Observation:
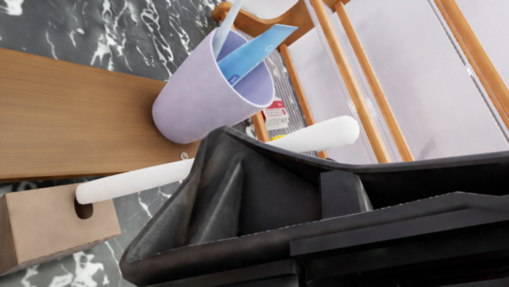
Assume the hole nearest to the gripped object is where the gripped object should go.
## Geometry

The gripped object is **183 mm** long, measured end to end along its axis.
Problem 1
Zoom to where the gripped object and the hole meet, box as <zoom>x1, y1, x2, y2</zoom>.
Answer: <zoom>20, 140, 120, 240</zoom>
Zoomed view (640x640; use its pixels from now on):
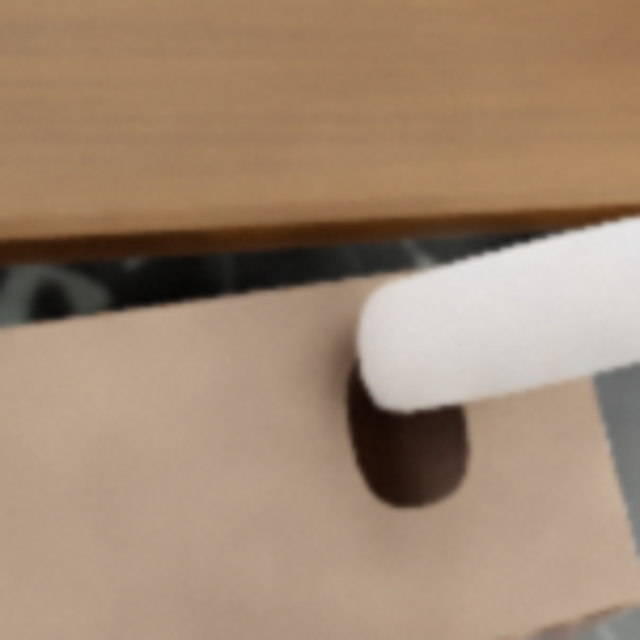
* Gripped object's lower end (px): [370, 354]
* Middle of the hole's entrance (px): [408, 423]
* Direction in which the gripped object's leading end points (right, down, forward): [-0.87, 0.22, 0.45]
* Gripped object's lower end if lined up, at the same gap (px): [414, 418]
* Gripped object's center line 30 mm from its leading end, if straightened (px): [498, 257]

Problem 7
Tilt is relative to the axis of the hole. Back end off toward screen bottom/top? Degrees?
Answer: Toward screen bottom, 4°

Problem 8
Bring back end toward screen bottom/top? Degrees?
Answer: Toward screen top, 4°

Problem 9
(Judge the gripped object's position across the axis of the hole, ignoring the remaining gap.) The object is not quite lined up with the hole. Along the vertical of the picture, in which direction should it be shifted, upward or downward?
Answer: Downward
